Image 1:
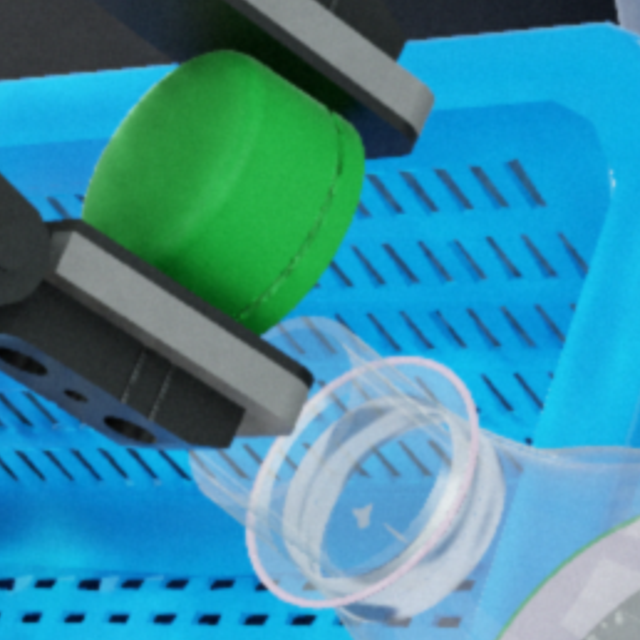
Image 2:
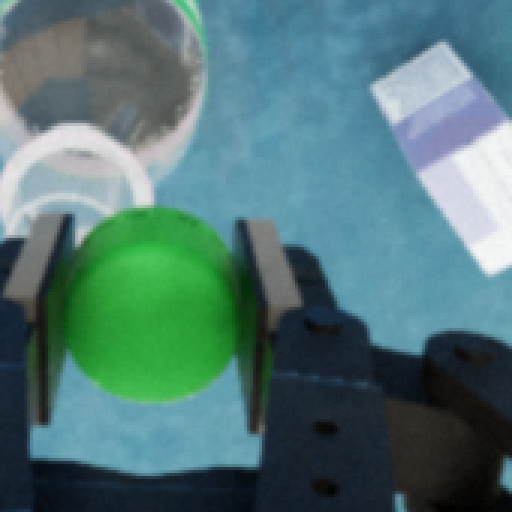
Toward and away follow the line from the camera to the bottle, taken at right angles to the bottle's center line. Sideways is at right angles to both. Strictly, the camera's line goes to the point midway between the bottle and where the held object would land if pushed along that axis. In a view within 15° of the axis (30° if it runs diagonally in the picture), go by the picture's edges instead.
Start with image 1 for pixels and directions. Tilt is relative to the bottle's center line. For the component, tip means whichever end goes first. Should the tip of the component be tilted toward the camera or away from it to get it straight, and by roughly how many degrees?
Away from the camera, 10°
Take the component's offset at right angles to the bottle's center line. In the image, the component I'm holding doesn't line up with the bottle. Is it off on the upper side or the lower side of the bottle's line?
upper
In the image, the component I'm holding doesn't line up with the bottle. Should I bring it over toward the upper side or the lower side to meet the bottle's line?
lower
